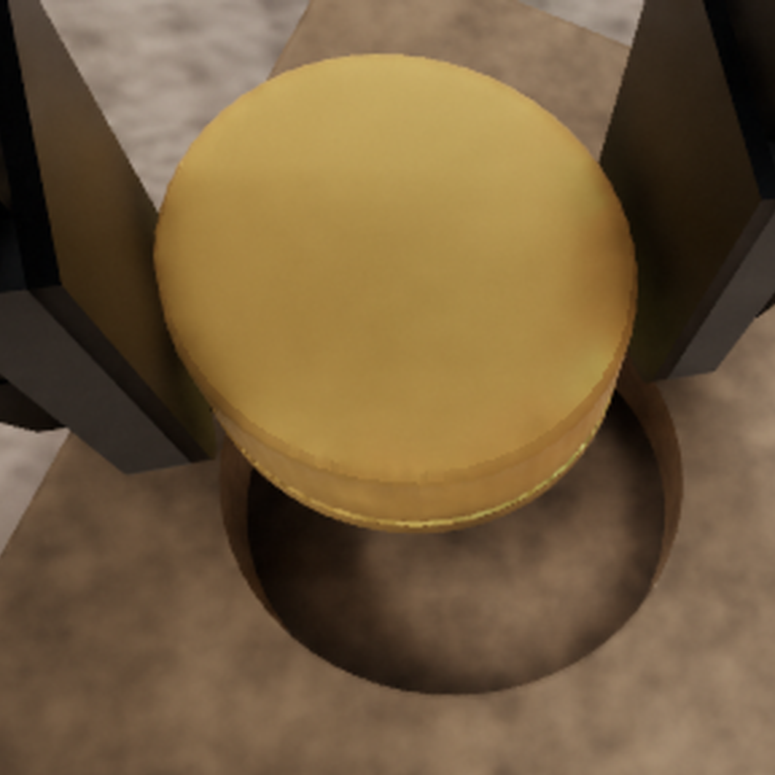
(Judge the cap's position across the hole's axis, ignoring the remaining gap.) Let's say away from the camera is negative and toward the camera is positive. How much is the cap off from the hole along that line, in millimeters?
-12.9 mm
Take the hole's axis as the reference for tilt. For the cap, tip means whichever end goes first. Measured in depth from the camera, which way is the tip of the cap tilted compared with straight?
Away from the camera
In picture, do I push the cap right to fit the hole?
Yes
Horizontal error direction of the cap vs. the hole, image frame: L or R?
L
